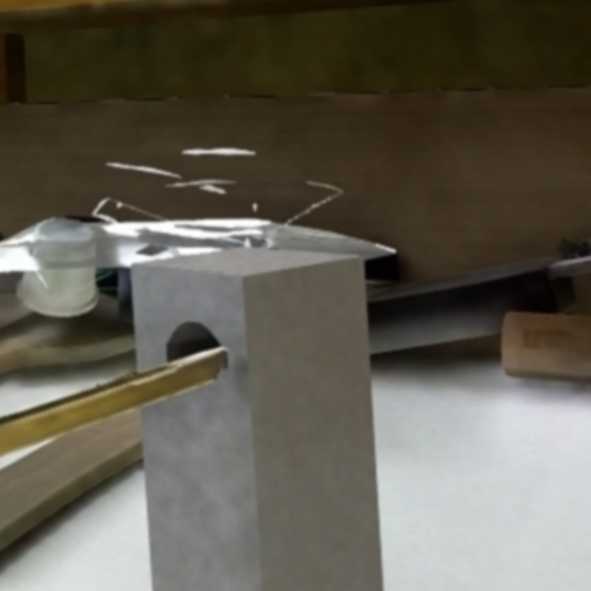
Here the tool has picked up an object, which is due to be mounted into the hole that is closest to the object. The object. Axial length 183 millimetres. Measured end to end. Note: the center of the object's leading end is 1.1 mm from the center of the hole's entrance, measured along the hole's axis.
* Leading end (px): (225, 349)
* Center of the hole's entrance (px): (195, 347)
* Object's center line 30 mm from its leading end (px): (40, 423)
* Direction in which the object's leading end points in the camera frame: [0.78, -0.19, 0.60]
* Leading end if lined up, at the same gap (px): (189, 348)
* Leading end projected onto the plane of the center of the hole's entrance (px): (231, 348)
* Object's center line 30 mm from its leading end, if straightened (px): (30, 392)
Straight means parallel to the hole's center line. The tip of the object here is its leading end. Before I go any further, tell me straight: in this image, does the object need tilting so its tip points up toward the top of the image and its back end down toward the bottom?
No
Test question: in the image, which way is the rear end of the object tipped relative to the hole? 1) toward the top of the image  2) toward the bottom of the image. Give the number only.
2
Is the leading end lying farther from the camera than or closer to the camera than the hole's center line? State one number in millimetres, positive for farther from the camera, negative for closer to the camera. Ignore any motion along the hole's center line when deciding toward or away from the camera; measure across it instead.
-8.2
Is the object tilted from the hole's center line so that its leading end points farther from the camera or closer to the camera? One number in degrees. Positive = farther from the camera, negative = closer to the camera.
1
